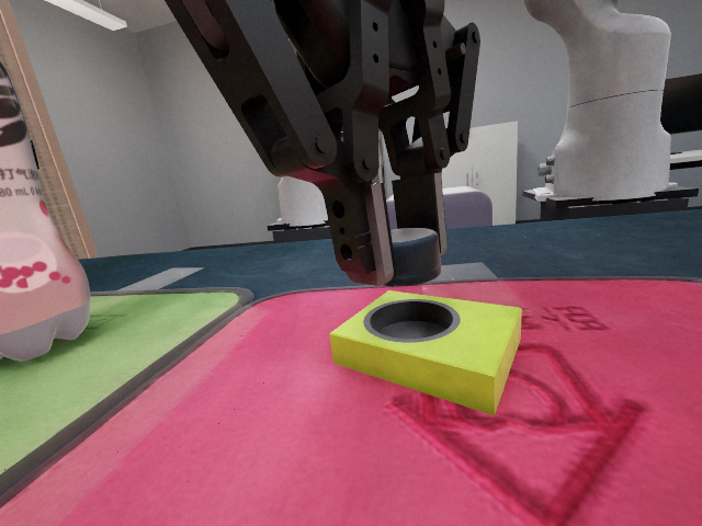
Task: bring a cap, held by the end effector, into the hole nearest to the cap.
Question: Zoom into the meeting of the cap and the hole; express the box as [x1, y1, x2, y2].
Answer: [300, 190, 480, 370]
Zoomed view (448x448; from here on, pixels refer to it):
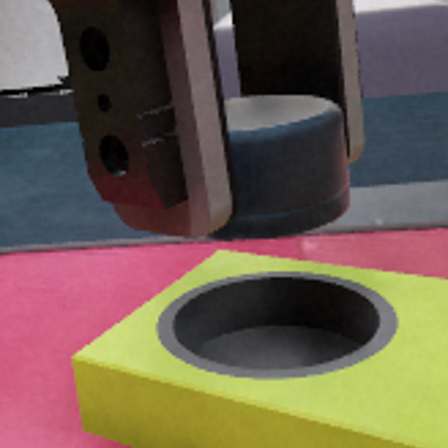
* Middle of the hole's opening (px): [273, 317]
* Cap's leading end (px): [257, 209]
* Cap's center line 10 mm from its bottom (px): [252, 154]
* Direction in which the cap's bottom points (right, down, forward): [0.13, 0.95, 0.27]
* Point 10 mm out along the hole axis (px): [269, 265]
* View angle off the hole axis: 64°

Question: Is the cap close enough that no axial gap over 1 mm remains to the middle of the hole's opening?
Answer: No
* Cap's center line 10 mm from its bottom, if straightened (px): [252, 154]
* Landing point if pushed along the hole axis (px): [264, 304]

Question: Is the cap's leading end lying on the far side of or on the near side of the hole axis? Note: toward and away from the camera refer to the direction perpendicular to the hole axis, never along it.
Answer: Far side

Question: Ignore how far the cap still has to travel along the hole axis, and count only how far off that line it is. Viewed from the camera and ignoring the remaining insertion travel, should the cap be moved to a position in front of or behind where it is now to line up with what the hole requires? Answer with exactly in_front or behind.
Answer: in_front

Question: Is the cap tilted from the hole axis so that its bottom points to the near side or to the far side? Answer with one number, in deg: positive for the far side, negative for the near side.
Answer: 0
